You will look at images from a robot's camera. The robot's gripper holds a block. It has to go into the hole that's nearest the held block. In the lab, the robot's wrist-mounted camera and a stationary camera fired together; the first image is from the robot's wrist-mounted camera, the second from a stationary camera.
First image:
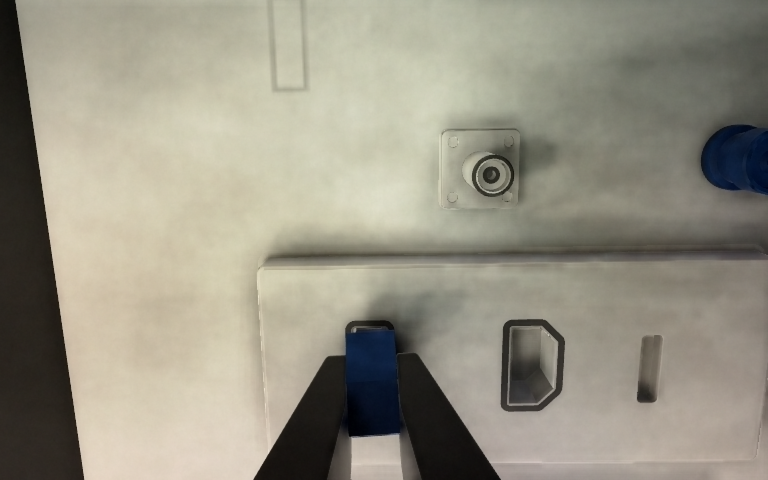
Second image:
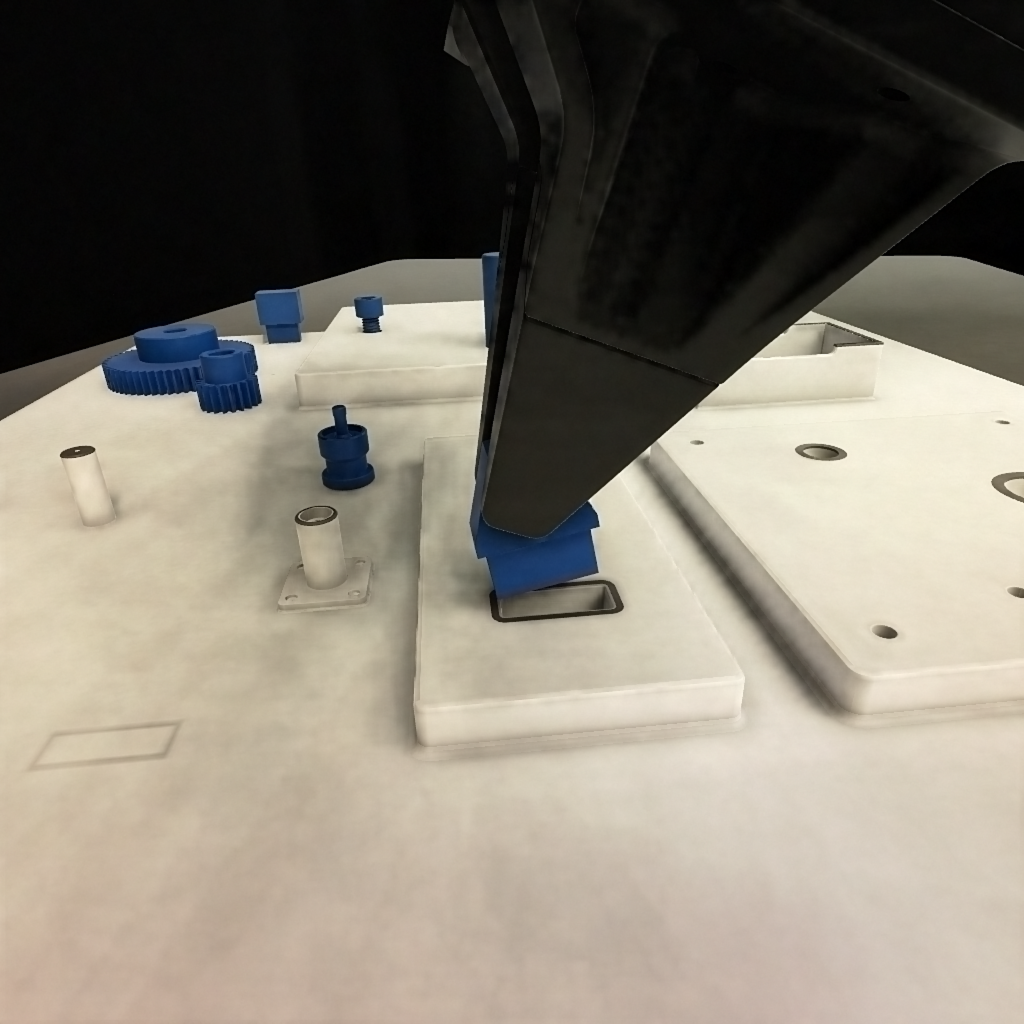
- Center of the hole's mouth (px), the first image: [370, 368]
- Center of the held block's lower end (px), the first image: [373, 369]
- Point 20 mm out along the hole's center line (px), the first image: [367, 413]
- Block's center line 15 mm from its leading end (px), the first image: [373, 389]
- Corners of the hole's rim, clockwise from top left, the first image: [353, 328], [386, 327], [387, 406], [355, 407]
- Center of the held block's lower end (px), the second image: [544, 576]
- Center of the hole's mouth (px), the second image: [555, 600]
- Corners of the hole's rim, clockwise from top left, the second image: [498, 593], [604, 584], [614, 607], [502, 616]
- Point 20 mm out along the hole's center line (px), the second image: [554, 498]
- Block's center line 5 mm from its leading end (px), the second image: [539, 552]
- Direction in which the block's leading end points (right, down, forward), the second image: [0.21, 0.88, 0.42]
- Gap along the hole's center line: 4.5 mm
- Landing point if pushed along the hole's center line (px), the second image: [545, 598]
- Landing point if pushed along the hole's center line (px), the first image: [374, 361]
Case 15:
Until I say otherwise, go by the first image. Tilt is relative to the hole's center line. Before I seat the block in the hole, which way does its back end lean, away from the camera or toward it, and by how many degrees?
Toward the camera, by 10.6 degrees.
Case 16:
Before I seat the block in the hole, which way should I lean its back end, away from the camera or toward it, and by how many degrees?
Away from the camera, by 10.6 degrees.
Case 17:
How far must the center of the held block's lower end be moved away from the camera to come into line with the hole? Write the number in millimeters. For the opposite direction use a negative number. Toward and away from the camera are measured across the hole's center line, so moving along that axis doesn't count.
1.8
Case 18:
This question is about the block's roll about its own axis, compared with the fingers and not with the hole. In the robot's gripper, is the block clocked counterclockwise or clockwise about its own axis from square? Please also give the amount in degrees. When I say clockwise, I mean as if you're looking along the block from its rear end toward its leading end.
1.3° counterclockwise
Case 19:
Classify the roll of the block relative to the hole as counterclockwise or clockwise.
Counterclockwise
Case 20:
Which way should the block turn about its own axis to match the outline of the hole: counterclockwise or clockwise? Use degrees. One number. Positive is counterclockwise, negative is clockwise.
-2.9
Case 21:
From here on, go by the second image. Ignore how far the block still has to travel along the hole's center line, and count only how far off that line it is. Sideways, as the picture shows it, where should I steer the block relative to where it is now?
Further right
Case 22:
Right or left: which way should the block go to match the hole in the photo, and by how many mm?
Right, 1.8 mm
